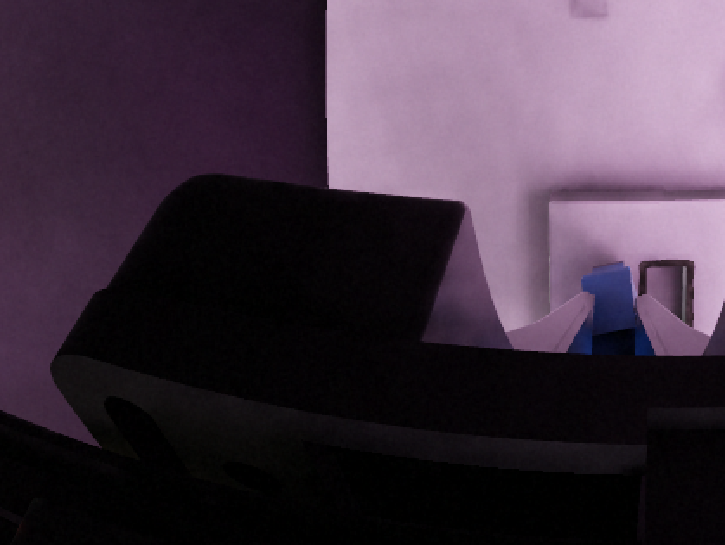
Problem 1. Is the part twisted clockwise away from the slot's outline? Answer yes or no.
No
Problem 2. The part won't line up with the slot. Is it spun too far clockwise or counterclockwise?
It's spun 14° too far counterclockwise.
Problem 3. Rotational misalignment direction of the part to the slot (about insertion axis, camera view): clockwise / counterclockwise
counterclockwise
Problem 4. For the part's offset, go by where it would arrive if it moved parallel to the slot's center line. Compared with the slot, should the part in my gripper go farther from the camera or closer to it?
It should go farther from the camera.
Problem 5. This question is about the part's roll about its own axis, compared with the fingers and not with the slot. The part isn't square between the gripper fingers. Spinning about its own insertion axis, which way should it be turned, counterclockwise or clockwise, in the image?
clockwise
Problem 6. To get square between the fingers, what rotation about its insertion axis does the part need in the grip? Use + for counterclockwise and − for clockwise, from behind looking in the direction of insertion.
-15°
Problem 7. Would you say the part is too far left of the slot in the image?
Yes
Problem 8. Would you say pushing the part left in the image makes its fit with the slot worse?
Yes
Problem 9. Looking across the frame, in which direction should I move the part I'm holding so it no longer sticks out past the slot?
To the right.
